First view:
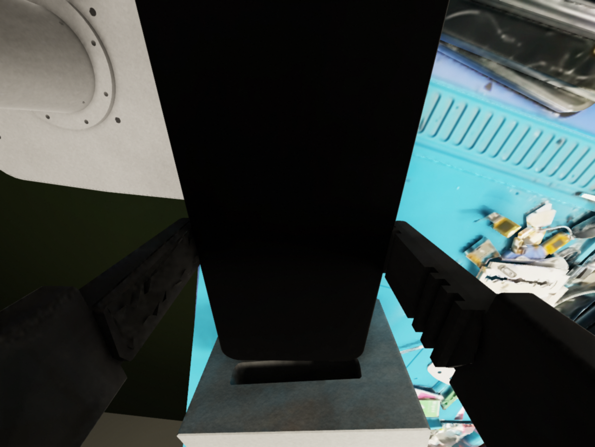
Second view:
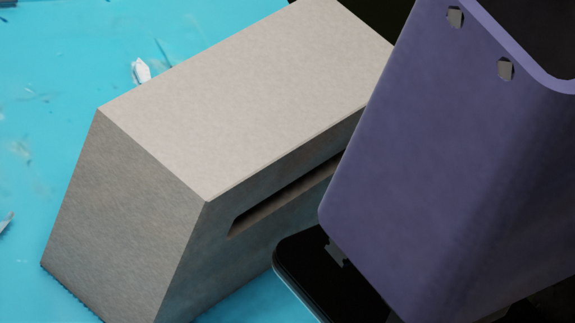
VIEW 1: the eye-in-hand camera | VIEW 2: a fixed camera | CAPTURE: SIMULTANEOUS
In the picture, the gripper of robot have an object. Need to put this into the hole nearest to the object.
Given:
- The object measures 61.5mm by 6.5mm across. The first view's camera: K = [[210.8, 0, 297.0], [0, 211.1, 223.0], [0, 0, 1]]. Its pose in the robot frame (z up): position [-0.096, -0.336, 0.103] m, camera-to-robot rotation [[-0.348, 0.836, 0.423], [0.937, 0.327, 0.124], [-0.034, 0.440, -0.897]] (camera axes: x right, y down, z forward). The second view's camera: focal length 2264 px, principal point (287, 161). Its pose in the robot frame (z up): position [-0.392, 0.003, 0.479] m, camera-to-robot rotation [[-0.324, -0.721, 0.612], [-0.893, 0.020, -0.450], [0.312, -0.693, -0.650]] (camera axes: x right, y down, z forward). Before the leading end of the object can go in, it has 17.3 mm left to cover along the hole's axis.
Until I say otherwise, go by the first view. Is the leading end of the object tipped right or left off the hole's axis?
Left
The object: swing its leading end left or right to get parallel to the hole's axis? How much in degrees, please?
Right, 10 degrees
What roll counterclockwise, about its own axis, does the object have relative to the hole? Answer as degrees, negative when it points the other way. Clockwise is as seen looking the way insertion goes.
2
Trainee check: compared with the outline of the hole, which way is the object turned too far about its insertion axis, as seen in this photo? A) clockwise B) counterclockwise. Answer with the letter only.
B
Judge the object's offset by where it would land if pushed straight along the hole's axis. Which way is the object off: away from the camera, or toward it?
toward
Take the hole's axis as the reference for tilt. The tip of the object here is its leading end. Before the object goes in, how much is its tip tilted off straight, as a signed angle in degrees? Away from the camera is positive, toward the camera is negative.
+4°
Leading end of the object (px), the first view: (292, 355)
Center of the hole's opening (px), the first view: (293, 369)
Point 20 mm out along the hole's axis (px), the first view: (286, 344)
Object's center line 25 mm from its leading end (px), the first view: (292, 317)
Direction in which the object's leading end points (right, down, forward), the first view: [-0.01, 0.89, 0.45]
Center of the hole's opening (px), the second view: (298, 187)
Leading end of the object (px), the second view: (339, 219)
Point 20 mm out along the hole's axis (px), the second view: (348, 229)
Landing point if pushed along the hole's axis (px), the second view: (296, 182)
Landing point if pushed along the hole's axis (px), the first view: (299, 377)
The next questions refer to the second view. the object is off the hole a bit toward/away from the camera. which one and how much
toward, 4 mm
